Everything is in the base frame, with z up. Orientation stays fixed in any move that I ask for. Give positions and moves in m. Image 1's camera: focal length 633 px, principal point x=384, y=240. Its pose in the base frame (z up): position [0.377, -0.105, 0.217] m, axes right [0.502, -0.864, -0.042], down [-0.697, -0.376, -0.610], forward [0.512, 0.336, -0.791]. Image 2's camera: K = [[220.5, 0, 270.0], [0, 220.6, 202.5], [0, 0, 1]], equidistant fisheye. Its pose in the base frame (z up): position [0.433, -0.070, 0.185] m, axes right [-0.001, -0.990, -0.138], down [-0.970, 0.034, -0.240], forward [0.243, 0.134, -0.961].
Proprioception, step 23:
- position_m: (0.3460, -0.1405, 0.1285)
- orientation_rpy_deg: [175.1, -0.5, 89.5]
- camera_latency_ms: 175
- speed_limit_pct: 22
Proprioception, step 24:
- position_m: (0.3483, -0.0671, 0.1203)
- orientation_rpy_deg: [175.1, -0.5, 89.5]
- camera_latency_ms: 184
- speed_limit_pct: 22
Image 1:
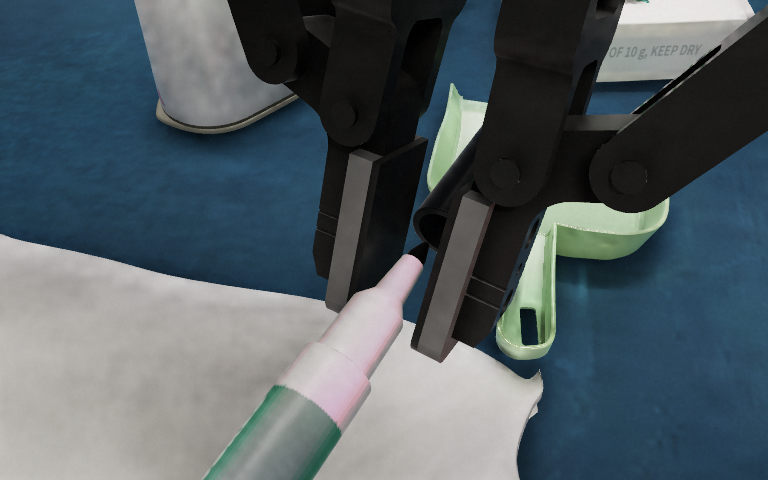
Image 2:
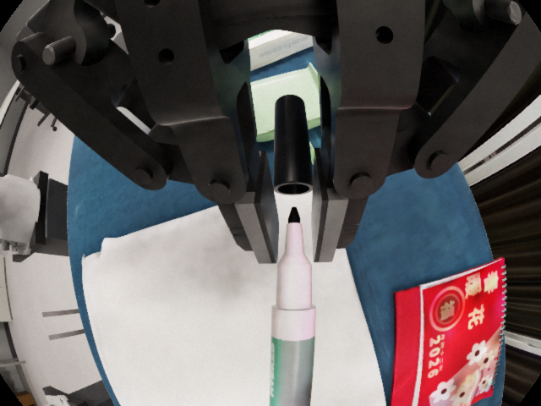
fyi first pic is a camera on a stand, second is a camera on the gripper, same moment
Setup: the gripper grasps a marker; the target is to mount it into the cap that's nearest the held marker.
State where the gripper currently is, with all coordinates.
(0.3483, -0.0671, 0.1203)
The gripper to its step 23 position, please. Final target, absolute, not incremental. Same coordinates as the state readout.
(0.3460, -0.1405, 0.1285)
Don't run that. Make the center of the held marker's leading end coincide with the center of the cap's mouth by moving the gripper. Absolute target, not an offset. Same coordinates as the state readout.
(0.3569, -0.0669, 0.1139)
